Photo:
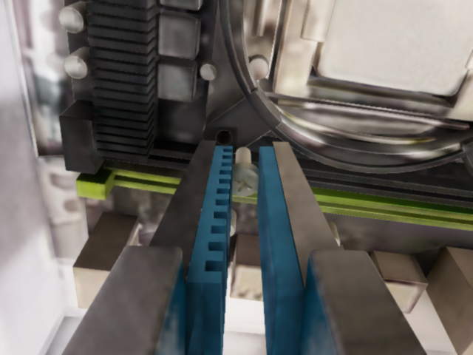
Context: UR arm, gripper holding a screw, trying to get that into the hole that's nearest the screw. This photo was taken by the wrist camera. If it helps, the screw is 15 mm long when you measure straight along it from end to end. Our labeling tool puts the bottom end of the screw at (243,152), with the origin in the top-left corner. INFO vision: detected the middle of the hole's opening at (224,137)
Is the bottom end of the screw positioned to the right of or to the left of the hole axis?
right

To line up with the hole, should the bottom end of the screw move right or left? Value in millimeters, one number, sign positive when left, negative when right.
5.4

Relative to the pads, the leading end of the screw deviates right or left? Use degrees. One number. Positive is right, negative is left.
-1

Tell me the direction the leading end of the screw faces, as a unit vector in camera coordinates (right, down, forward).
[0.01, -0.53, 0.85]

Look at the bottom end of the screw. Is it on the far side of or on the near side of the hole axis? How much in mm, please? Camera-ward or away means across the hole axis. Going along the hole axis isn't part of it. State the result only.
far side, 1.7 mm

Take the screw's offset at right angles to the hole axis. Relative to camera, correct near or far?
Near

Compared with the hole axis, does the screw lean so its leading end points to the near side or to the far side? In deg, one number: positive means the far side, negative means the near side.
1

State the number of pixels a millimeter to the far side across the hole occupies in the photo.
3.3

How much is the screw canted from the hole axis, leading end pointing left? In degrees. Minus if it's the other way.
1

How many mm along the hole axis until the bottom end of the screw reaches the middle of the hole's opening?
4.6 mm

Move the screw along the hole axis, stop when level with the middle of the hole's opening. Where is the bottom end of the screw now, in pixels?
(243,144)

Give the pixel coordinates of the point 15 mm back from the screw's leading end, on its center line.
(243,183)

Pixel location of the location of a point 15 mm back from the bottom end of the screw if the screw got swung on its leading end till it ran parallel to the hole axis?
(242,184)
